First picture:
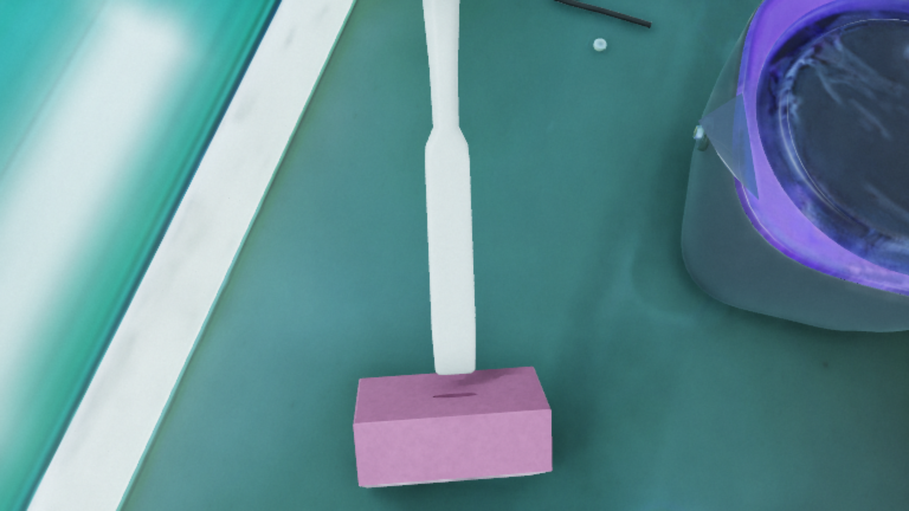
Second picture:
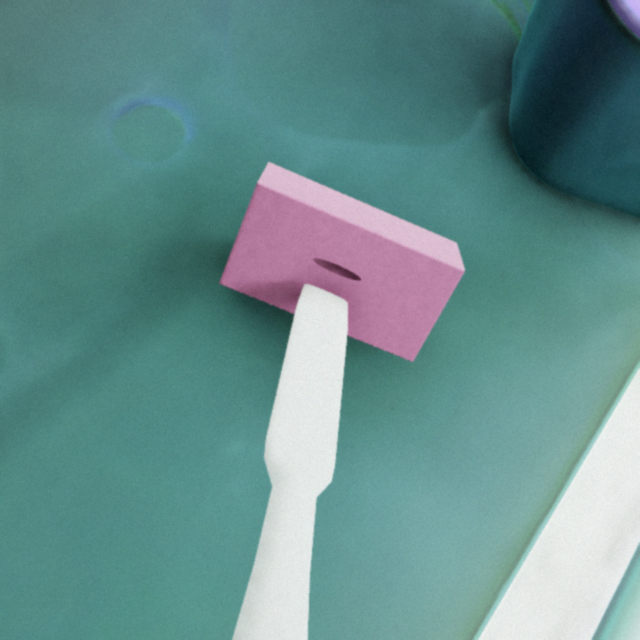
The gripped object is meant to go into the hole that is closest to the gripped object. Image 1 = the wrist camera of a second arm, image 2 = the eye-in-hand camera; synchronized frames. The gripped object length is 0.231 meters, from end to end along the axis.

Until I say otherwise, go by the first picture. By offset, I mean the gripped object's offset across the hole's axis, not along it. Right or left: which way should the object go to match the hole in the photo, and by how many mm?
Left, 1 mm

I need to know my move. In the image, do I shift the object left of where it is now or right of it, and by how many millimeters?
Left of it, 1 mm

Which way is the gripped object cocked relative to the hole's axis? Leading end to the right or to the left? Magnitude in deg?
0°

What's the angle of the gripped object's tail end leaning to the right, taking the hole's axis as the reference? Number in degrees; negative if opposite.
0

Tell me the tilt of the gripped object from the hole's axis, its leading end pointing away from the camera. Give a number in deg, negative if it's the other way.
+1

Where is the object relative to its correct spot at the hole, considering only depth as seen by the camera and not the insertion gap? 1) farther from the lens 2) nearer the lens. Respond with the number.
1

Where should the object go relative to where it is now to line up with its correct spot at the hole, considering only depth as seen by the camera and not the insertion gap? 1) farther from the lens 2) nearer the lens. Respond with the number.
2
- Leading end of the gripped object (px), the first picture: (455, 373)
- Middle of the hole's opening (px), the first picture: (455, 395)
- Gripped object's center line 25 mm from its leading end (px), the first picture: (453, 318)
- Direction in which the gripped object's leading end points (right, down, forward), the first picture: [0.04, 0.95, 0.30]
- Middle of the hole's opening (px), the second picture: (337, 269)
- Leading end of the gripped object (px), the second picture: (326, 292)
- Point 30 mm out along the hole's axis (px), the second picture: (332, 307)
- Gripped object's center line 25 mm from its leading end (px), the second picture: (321, 324)
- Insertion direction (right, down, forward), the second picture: [0.07, -0.46, 0.88]
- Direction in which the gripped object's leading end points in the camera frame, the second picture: [0.07, -0.44, 0.89]
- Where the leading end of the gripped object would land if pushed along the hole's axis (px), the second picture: (327, 284)
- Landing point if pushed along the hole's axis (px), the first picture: (456, 388)
